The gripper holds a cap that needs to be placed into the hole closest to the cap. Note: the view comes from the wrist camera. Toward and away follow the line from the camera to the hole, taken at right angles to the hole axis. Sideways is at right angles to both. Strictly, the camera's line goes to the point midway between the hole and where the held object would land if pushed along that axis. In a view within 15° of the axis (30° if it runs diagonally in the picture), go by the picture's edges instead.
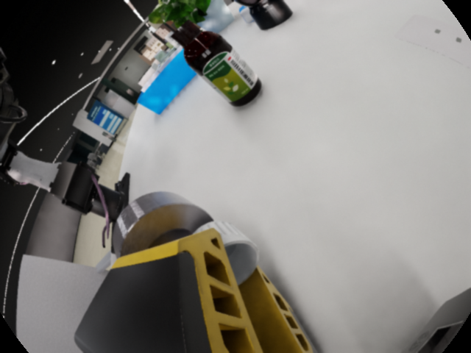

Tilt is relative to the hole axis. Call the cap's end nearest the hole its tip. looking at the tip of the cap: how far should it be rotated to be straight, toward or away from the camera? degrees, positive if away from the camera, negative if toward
-5°
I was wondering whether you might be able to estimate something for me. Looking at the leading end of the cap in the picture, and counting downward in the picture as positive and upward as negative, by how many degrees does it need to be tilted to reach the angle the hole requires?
+13°
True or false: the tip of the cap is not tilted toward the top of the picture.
False
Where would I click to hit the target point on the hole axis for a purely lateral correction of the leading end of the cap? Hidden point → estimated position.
(178, 260)
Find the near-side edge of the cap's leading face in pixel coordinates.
(198, 226)
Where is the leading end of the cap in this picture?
(213, 244)
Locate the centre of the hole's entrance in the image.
(174, 256)
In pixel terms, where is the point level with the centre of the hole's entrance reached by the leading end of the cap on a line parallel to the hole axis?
(209, 240)
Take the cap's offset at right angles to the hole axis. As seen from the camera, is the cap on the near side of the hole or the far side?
far
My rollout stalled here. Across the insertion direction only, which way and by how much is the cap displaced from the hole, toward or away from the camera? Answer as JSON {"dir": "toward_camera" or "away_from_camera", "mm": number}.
{"dir": "away_from_camera", "mm": 10}
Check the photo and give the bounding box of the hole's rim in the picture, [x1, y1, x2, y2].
[145, 228, 201, 280]
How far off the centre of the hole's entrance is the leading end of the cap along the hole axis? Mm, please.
4 mm
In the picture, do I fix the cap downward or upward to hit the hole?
Fix it downward in the picture.
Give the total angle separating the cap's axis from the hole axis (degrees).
14°
